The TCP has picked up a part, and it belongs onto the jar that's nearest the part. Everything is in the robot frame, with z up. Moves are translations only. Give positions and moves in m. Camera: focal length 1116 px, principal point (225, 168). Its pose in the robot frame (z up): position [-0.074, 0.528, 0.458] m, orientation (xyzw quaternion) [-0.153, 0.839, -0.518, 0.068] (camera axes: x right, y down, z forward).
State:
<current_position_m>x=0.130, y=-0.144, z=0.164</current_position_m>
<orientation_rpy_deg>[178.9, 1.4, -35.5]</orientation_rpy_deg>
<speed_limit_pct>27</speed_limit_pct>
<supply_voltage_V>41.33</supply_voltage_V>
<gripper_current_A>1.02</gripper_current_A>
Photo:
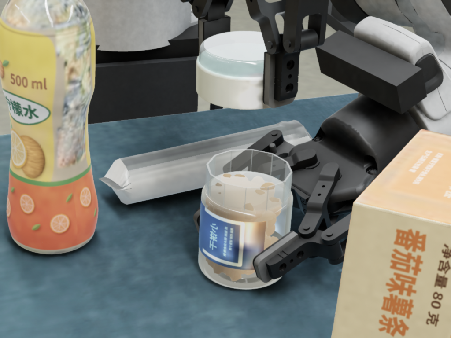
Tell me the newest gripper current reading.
1.02 A

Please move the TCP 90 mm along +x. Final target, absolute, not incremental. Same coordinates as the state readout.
x=0.220, y=-0.144, z=0.164
